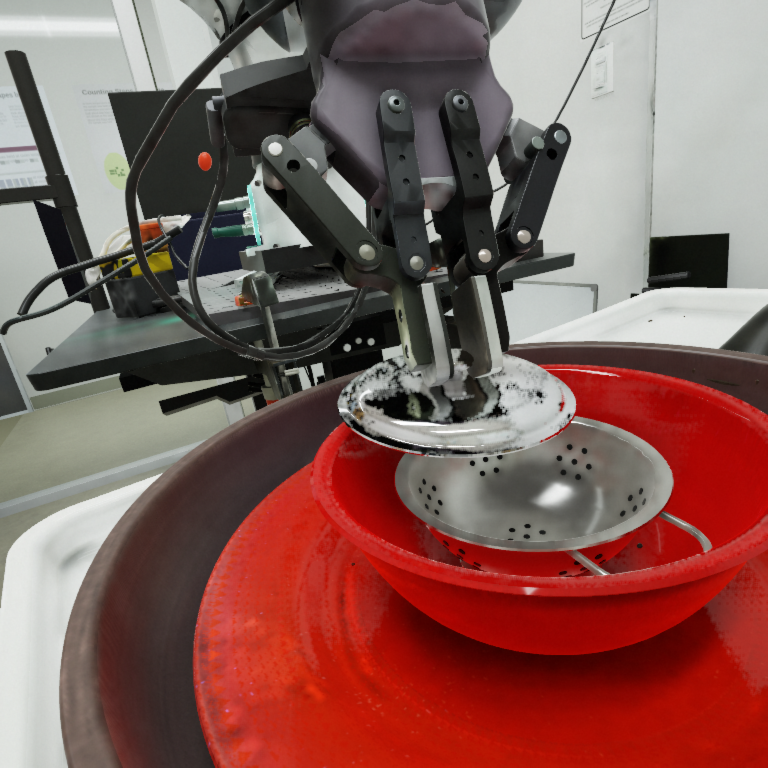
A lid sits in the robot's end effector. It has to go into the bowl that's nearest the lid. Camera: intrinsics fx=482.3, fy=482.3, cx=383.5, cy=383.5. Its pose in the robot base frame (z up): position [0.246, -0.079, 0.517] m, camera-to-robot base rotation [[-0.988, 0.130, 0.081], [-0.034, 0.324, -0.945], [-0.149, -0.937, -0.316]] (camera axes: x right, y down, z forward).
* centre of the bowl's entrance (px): [524, 432]
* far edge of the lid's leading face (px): [455, 356]
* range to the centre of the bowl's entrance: 19.0 cm
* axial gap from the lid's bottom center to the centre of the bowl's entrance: 9 mm
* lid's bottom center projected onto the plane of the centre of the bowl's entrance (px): [455, 415]
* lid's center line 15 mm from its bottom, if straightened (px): [449, 362]
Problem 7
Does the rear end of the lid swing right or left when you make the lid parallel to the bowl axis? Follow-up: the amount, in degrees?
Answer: left, 6°
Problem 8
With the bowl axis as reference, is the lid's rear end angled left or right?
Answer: right
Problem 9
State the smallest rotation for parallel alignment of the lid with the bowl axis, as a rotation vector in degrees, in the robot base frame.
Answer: [4, 5, 0]
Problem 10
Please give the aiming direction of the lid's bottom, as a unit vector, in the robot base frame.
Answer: [0.09, -0.08, -0.99]
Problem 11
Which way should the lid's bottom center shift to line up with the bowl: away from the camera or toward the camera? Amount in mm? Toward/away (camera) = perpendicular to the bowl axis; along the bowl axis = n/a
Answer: toward, 21 mm
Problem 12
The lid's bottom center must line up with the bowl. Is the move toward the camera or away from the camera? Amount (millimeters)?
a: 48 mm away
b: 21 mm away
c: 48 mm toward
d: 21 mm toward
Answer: d
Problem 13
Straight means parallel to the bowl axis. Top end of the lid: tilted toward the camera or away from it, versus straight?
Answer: Toward
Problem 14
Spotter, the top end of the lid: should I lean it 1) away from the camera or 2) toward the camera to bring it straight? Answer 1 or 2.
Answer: 1
